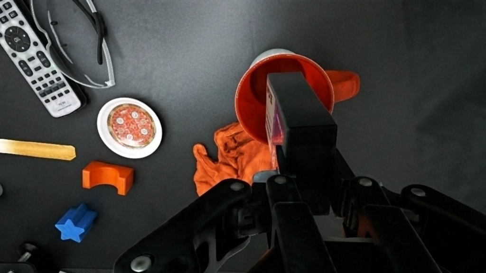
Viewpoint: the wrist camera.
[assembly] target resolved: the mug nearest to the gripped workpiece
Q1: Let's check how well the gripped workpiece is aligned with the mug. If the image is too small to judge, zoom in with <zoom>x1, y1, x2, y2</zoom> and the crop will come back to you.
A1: <zoom>170, 0, 390, 220</zoom>
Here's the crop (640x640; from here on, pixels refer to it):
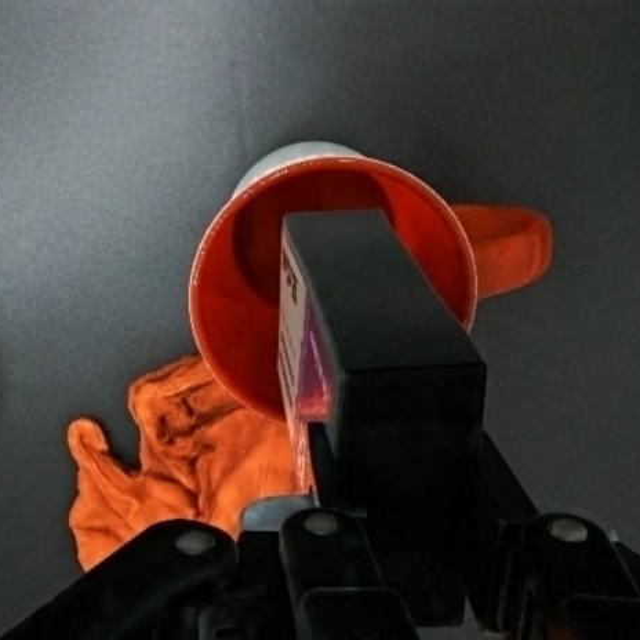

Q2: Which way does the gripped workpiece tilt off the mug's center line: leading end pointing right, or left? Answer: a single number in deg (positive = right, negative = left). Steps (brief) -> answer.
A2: Leading end at [326, 294]
50 mm back along its center line: [347, 350]
If it were straight, that would be at [341, 348]
The difference has a component of 5.8 px right
At about 3.89 px/mm, that's 5.8 / 3.89 = 1.5 mm
Its back end leans asin(1.5 / 50) = 2° that way, so its leading end points left
Answer: -2

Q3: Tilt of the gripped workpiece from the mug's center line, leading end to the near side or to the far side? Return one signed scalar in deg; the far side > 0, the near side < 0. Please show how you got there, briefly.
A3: Leading end at [326, 294]
50 mm back along its center line: [347, 350]
If it were straight, that would be at [341, 348]
The difference has a component of 3.8 px to the far side
At about 3.59 px/mm, that's 3.8 / 3.59 = 1.1 mm
Its back end leans asin(1.1 / 50) = 1° that way, so its leading end points to the near side
Answer: -1

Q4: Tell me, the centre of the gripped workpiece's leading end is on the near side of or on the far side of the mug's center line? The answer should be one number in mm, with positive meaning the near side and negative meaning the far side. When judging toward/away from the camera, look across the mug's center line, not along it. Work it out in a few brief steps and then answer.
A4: Leading end at [326, 294], mug at [331, 303]
Gap along the axis ≈ 0.6 mm
Pushed straight in, it lands at [326, 293]
Its miss has a component of 11.2 px to the near side
Scale that way ≈ 3.04 px/mm
Offset = 11.2 / 3.04 = 3.7 mm
Answer: 3.7

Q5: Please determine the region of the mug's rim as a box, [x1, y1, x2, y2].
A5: [200, 168, 466, 423]

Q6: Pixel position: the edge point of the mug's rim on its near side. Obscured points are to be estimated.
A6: [296, 173]

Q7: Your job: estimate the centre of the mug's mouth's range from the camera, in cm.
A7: 27.7 cm

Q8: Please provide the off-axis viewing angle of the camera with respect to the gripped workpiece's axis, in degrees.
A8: 18

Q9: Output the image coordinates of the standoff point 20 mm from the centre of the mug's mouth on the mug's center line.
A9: [337, 323]
